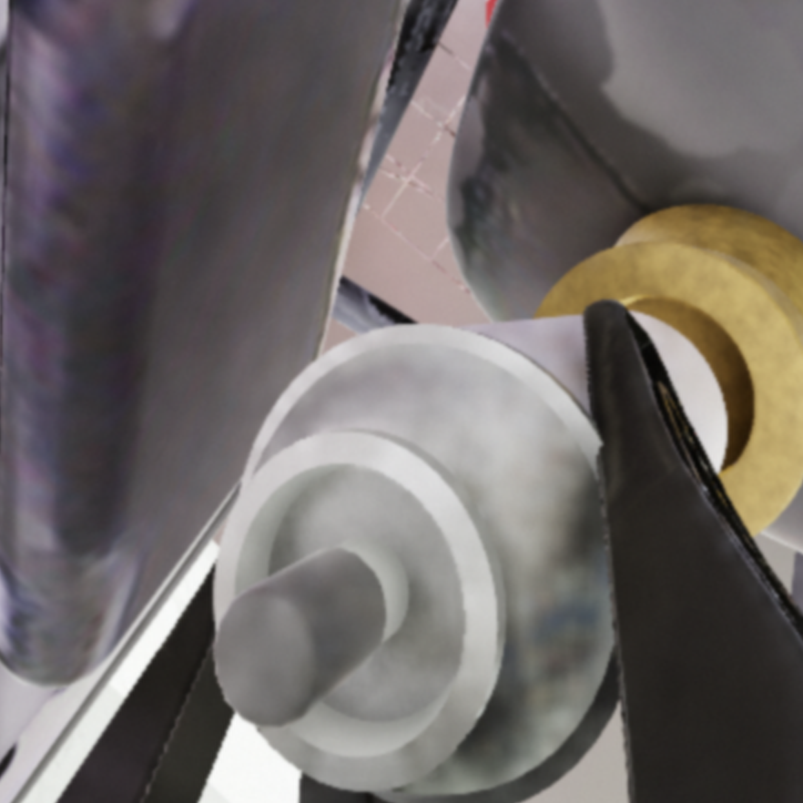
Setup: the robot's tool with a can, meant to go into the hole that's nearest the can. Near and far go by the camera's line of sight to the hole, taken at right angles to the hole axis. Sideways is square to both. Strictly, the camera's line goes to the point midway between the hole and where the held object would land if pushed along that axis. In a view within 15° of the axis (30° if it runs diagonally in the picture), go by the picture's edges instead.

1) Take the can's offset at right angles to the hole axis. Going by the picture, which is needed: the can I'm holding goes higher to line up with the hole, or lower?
higher

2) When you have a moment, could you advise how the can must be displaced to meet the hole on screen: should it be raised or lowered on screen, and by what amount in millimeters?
Raised, 1.4 mm

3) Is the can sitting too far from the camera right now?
Yes

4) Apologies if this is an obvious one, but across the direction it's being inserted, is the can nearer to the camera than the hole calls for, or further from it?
further

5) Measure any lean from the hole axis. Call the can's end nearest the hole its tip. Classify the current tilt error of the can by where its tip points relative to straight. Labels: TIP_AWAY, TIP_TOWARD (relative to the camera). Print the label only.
TIP_AWAY
